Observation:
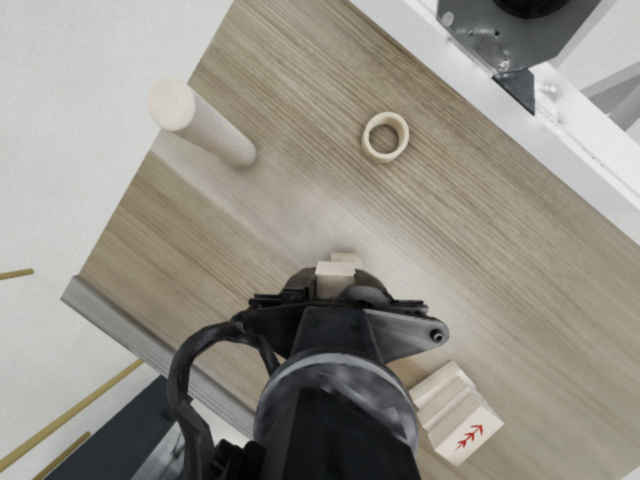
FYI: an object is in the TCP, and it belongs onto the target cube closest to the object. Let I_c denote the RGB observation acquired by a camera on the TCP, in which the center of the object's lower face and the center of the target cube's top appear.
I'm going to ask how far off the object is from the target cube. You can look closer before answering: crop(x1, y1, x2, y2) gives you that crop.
crop(290, 200, 390, 300)
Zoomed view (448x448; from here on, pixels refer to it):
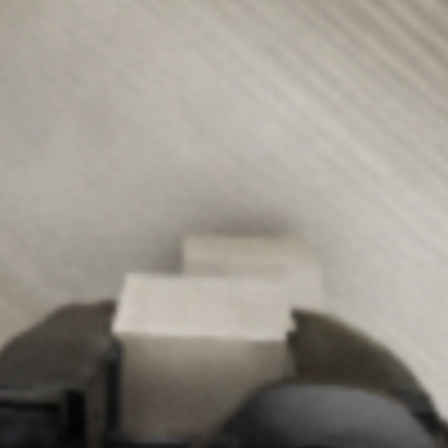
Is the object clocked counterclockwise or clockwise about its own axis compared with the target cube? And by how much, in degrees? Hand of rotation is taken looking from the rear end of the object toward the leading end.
clockwise, 0.4°
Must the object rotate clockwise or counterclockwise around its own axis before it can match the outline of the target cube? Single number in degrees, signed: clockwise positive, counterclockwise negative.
-0.4
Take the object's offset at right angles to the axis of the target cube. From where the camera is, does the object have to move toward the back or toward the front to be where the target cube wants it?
back
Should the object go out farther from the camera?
Yes
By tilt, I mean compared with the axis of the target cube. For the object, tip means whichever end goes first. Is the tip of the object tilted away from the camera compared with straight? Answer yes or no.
no
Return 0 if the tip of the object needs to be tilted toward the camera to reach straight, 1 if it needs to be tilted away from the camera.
1
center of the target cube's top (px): [250, 330]
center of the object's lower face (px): [201, 349]
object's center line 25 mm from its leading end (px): [201, 411]
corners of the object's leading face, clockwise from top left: [126, 273], [282, 280], [274, 424], [123, 416]
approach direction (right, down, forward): [0.07, -0.12, 0.99]
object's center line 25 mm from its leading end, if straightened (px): [202, 399]
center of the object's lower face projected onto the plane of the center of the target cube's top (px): [200, 322]
